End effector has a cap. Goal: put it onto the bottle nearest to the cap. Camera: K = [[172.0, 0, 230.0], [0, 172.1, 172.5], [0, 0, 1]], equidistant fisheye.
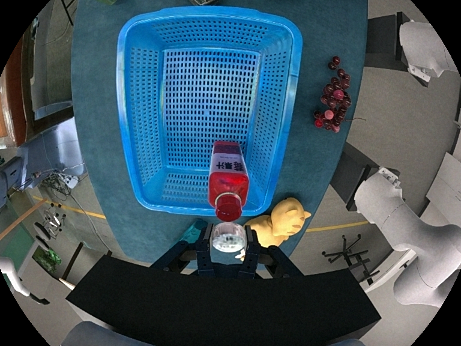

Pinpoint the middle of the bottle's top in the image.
(228, 212)
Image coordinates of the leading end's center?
(228, 232)
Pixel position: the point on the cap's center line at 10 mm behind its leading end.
(228, 239)
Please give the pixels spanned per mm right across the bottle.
0.8
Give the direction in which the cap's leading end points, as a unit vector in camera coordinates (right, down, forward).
[0.03, -0.53, 0.85]
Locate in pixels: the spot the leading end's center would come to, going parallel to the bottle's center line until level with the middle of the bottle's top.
(228, 219)
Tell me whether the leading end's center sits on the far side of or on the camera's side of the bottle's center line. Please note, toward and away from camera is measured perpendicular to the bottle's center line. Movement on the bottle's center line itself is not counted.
Far side
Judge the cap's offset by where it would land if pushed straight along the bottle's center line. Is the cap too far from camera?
Yes
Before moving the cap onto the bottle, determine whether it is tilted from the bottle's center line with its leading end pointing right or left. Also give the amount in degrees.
4° right
